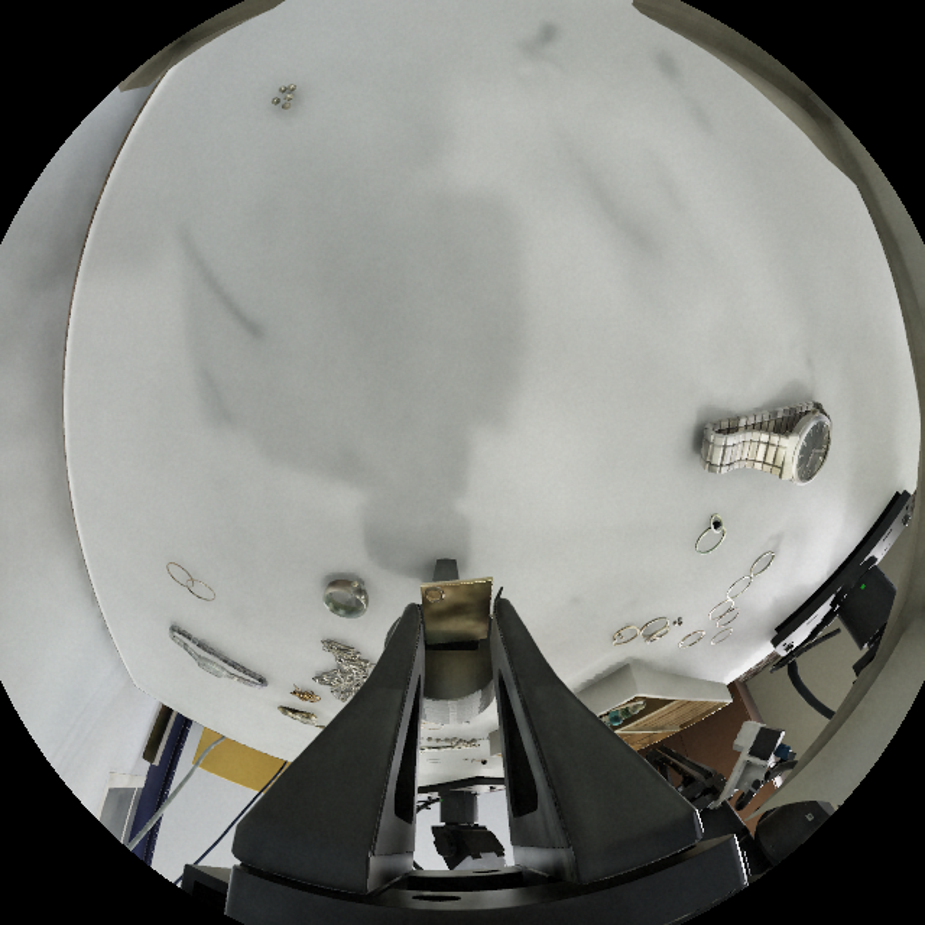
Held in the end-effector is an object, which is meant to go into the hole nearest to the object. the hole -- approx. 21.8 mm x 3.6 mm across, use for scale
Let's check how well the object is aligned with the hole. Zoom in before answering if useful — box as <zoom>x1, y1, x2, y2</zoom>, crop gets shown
<zoom>400, 540, 560, 700</zoom>
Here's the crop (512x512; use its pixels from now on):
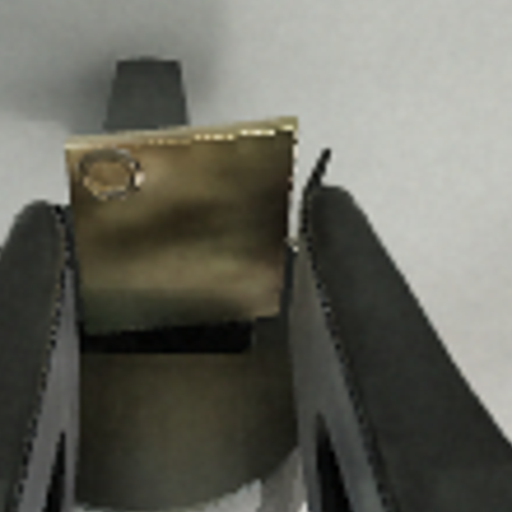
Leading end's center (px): [183, 322]
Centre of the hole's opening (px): [142, 338]
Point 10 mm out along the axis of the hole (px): [140, 284]
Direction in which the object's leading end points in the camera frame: [0.04, 0.86, 0.50]
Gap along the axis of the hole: 2 mm
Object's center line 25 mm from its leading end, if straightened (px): [185, 165]
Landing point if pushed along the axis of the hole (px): [183, 330]
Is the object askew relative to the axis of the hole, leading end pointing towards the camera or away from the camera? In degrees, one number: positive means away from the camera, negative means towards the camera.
0.8
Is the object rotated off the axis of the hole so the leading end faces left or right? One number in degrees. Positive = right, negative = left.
3.1
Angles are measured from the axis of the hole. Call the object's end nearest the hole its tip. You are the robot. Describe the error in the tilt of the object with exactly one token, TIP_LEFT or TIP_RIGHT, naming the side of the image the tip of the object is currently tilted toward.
TIP_RIGHT
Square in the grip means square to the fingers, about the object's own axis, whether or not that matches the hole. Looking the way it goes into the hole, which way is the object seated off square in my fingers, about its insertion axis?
Counterclockwise
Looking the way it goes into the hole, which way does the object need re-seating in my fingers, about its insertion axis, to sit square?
Clockwise
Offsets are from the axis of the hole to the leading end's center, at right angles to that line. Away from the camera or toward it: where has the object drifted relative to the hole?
Away from it
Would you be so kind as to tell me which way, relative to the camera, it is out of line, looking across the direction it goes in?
Away from the camera
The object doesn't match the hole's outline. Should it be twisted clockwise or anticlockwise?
clockwise
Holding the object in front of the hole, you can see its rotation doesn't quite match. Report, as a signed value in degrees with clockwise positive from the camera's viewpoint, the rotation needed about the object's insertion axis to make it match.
+6.2 degrees
